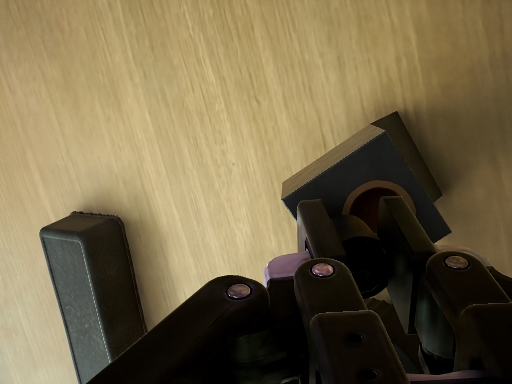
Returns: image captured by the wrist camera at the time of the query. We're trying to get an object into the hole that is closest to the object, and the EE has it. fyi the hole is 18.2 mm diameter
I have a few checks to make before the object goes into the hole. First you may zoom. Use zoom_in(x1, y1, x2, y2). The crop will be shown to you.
zoom_in(240, 90, 460, 310)
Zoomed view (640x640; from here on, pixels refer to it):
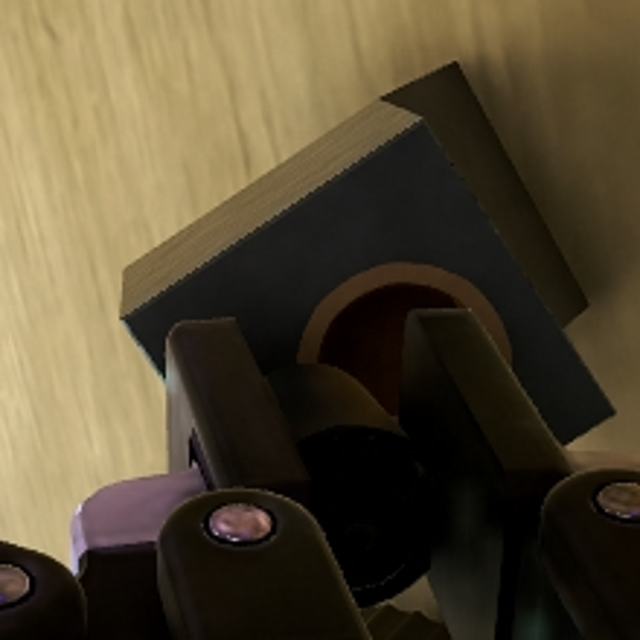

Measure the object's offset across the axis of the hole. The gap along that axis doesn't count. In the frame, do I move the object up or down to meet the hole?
up
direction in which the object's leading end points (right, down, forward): [-0.04, -0.28, 0.96]
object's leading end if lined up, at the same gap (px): (408,375)
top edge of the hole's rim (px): (406,282)

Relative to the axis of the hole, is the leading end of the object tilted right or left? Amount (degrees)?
left, 6 deg

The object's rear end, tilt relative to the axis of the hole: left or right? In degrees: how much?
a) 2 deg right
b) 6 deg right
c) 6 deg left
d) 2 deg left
b

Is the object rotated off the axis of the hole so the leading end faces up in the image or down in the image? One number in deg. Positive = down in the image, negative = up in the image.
-7

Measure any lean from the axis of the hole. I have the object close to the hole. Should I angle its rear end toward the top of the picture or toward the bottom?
Top
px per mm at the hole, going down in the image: 9.3
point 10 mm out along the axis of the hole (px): (418,388)

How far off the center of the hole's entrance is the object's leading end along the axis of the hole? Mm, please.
Unclear when looking along the axis: roughly 0 to 13 mm. A side view would settle it.
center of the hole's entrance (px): (403,368)
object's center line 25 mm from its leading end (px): (355,530)

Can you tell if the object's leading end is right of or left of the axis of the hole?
left

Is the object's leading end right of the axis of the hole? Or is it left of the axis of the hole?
left
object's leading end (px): (304,432)
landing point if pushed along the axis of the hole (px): (301,424)
